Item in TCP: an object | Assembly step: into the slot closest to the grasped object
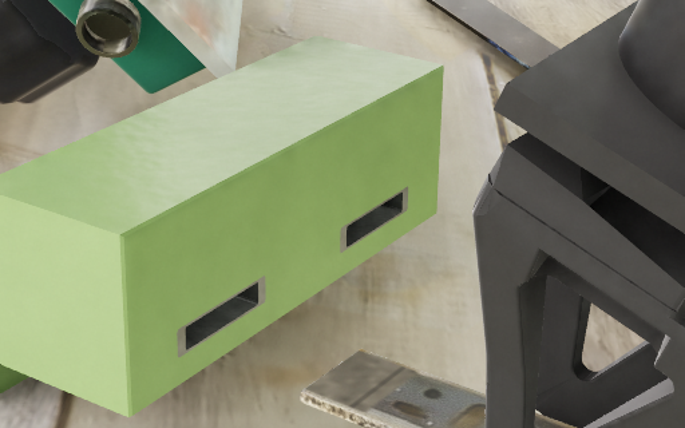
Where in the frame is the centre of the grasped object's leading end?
(330, 374)
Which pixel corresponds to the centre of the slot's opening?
(223, 315)
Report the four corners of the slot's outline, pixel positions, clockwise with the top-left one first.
(185, 327), (258, 281), (258, 304), (185, 350)
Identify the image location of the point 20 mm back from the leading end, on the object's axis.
(398, 400)
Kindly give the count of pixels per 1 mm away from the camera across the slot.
2.1
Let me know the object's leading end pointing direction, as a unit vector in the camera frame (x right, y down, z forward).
[-0.83, -0.26, 0.49]
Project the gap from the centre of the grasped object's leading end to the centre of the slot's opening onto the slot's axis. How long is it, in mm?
33 mm
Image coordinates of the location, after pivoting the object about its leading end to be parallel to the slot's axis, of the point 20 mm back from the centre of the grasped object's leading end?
(398, 399)
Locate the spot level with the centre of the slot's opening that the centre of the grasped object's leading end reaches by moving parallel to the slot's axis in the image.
(226, 336)
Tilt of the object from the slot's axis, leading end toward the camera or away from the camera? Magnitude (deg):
0 deg
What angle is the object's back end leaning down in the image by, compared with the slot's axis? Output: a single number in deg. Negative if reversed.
1
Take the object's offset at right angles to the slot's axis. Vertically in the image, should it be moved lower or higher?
Higher
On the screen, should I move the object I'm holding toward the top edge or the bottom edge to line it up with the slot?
top
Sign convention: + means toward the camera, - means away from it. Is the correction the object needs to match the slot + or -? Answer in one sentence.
The correction is +.
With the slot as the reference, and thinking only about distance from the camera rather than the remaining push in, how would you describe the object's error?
Further from the camera than the target
